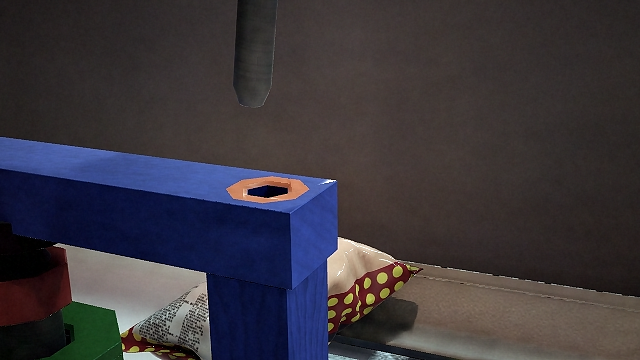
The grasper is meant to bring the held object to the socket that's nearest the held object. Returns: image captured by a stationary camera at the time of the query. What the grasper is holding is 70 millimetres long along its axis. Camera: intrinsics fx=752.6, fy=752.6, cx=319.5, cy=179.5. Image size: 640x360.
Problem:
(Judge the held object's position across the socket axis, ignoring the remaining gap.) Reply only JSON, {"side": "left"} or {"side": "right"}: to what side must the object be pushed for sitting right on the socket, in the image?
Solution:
{"side": "right"}
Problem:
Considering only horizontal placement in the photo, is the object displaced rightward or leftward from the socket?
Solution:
It's displaced leftward.
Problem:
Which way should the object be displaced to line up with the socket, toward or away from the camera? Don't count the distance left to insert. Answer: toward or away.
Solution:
away
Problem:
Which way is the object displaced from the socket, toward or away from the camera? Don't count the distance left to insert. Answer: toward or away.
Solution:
toward
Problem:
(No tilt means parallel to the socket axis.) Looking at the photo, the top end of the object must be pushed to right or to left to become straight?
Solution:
left
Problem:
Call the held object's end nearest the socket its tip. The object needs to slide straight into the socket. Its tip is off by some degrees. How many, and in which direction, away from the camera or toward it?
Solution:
5 degrees, away from the camera.
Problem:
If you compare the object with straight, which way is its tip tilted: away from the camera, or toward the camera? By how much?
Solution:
Away from the camera, 5 degrees
